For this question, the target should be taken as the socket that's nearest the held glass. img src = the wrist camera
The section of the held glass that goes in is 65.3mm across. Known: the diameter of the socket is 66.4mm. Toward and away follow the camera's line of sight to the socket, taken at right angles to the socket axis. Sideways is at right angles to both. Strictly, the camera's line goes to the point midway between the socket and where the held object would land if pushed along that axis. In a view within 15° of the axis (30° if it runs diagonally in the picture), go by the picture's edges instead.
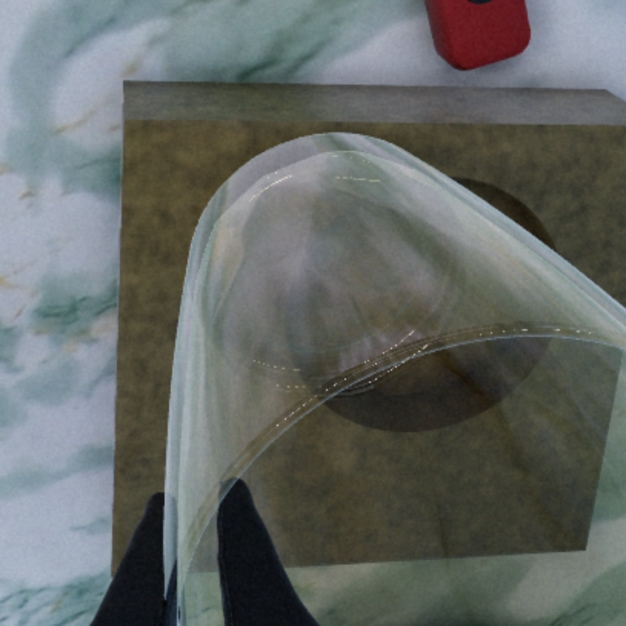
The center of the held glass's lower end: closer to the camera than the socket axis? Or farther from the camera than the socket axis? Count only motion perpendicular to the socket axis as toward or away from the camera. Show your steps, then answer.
Leading end at [324, 257], socket at [426, 309]
Gap along the axis ≈ 0.7 mm
Pushed straight in, it lands at [323, 255]
Its miss has a component of 95.0 px closer to the camera
Scale that way ≈ 3.82 px/mm
Offset = 95.0 / 3.82 = 24.9 mm
Answer: closer
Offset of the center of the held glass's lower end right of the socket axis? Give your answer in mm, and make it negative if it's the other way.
-15.0
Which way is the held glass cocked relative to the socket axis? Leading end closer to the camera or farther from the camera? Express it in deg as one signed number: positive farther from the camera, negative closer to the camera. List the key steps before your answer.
If it were straight, the held glass would be seen about 31° from end-on
It's seen about 32° from end-on
Its tail end leans 32 - 31 = 1° farther from the camera, so its leading end points closer to the camera
Answer: -1
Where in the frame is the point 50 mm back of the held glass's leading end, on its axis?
[388, 400]
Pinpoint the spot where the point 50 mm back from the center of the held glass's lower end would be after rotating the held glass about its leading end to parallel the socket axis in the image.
[386, 396]
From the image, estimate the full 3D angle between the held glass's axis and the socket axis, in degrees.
1°
